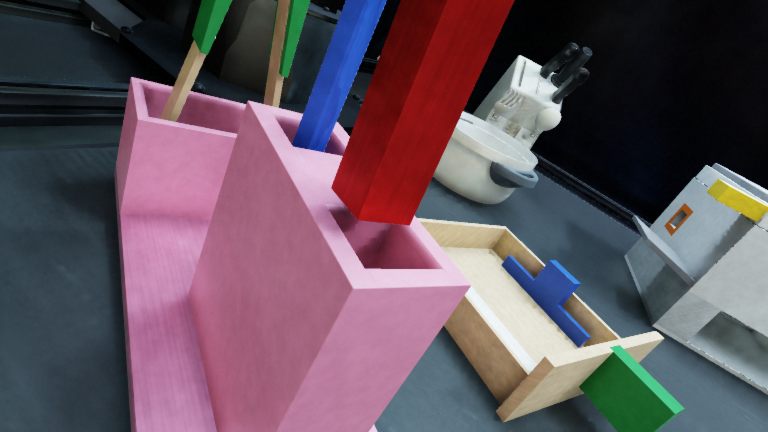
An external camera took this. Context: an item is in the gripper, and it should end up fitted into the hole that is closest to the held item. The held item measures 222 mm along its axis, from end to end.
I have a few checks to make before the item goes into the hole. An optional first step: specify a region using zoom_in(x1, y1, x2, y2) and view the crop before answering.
zoom_in(210, 0, 570, 360)
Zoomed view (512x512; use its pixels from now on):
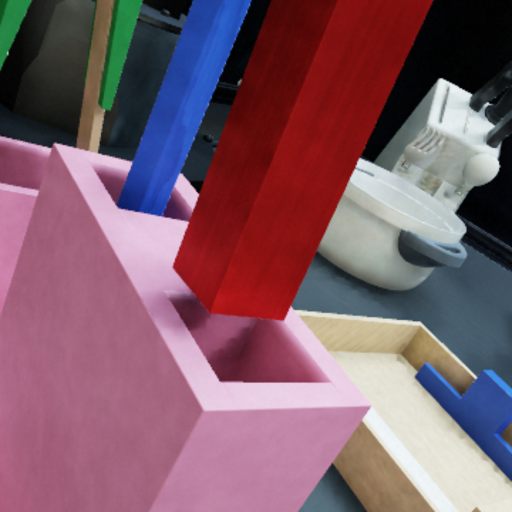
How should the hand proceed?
Tilt the item's back end 4° right and 4° to the near side, pivoting on its bottom. Shift the item 6.2 mm right. Then guide it straight in.
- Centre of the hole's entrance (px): (247, 335)
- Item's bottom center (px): (227, 294)
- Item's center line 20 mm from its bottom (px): (273, 183)
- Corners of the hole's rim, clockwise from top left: (167, 291), (267, 302), (328, 380), (221, 379)
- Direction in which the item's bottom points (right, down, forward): [-0.37, 0.85, 0.37]
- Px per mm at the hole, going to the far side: 2.8
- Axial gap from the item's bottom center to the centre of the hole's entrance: 4.5 mm
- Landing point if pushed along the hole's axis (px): (216, 315)
